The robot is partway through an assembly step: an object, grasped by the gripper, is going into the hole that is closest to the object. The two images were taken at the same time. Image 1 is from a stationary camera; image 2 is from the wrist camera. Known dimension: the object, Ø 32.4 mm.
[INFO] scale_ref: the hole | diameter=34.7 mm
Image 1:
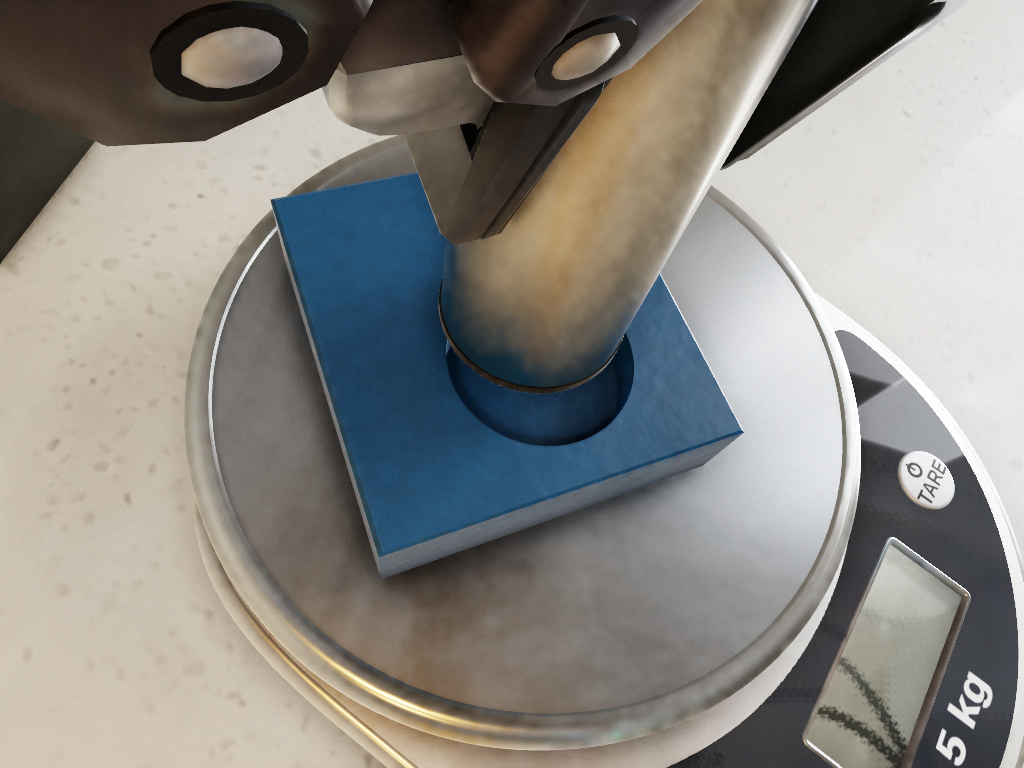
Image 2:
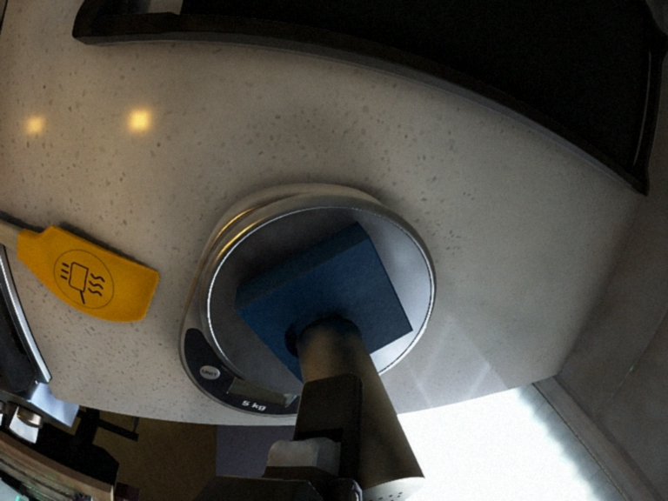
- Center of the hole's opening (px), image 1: [541, 355]
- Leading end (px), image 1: [532, 308]
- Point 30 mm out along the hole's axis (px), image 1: [580, 260]
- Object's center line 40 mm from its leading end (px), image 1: [587, 137]
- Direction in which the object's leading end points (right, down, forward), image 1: [-0.14, 0.42, 0.89]
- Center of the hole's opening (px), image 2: [317, 337]
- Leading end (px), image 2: [328, 342]
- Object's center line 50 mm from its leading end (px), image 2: [355, 426]
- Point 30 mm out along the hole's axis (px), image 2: [329, 380]
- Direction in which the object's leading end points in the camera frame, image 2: [-0.21, -0.41, 0.89]
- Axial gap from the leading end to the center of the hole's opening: 9 mm
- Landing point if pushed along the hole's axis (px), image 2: [325, 331]
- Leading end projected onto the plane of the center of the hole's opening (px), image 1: [524, 332]
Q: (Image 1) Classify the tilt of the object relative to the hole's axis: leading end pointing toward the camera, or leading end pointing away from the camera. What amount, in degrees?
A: 0°
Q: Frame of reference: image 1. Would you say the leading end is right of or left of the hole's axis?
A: Left
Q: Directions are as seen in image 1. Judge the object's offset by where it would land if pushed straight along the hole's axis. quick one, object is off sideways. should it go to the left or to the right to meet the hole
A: to the right
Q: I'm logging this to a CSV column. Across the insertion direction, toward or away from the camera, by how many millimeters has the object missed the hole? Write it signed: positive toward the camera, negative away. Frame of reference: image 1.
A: -3
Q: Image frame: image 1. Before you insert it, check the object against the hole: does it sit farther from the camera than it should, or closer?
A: Farther
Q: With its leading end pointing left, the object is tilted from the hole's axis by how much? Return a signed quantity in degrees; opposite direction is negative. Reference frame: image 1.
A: -1
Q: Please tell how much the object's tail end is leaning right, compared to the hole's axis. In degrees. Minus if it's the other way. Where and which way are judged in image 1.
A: -1
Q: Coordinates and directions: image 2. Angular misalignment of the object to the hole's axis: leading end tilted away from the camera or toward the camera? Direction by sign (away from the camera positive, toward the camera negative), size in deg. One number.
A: 1
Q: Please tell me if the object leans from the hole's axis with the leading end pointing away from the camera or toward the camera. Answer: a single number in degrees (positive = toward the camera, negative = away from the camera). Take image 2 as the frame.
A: -1
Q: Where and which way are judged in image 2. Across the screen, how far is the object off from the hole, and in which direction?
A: 5 mm to the right
